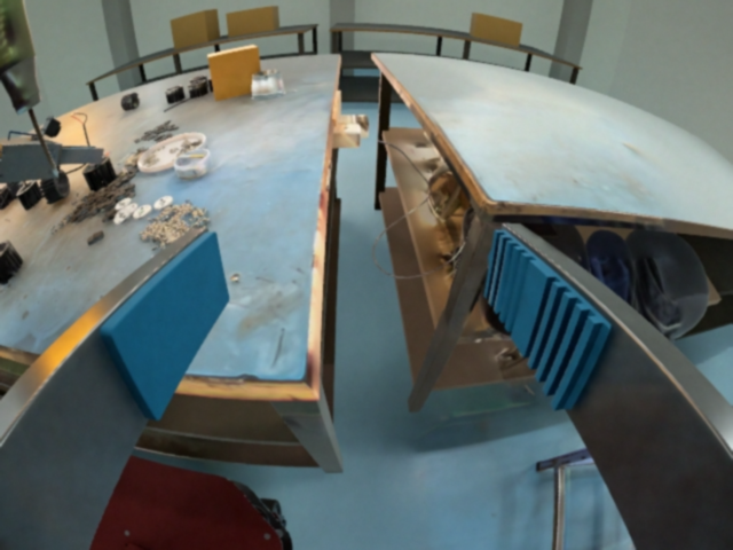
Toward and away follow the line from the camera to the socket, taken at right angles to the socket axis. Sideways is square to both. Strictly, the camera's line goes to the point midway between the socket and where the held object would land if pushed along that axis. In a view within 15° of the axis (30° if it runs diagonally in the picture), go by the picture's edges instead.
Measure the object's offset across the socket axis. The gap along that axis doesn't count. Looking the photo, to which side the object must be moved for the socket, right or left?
Left

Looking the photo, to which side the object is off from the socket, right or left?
Right

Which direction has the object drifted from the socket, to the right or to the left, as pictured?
It has drifted to the right.
